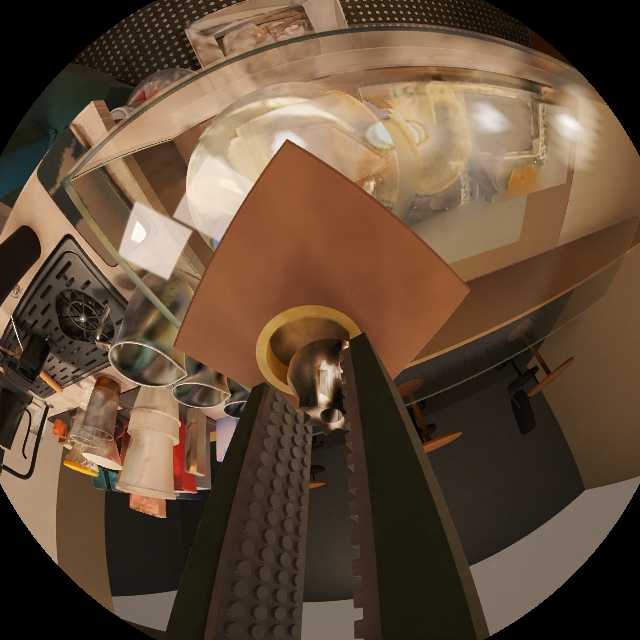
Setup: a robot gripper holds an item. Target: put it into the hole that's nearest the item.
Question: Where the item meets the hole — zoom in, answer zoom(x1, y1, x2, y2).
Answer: zoom(240, 230, 470, 460)
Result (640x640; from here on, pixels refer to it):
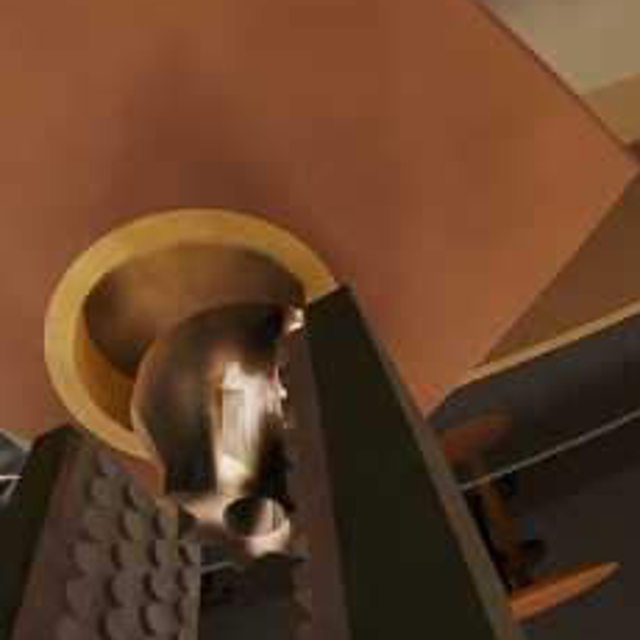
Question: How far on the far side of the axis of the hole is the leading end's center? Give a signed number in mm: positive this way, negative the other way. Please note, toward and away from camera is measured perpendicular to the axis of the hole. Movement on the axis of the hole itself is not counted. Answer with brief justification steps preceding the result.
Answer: Leading end at (250, 402), hole at (197, 352)
Gap along the axis ≈ 4.2 mm
Pushed straight in, it lands at (247, 381)
Its miss has a component of 35.2 px away from the camera
Scale that way ≈ 6.84 px/mm
Offset = 35.2 / 6.84 = 5.1 mm
Answer: 5.1
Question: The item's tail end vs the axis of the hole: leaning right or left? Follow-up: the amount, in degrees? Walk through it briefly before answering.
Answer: Leading end at (250, 402)
10 mm back along its center line: (251, 461)
If it were straight, that would be at (261, 460)
The difference has a component of 9.1 px left
At about 9.61 px/mm, that's 9.1 / 9.61 = 0.9 mm
Its tail end leans asin(0.9 / 10) = 5° that way, so its leading end points right
Answer: left, 5 degrees
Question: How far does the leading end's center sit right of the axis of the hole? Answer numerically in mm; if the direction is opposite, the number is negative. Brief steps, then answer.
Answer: Leading end at (250, 402), hole at (197, 352)
Gap along the axis ≈ 4.2 mm
Pushed straight in, it lands at (247, 381)
Its miss has a component of 45.5 px right
Scale that way ≈ 8.43 px/mm
Offset = 45.5 / 8.43 = 5.4 mm
Answer: 5.4
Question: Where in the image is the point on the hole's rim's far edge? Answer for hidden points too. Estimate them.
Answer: (211, 445)
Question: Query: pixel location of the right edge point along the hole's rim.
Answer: (321, 336)
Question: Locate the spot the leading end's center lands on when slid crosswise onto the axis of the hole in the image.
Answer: (199, 373)
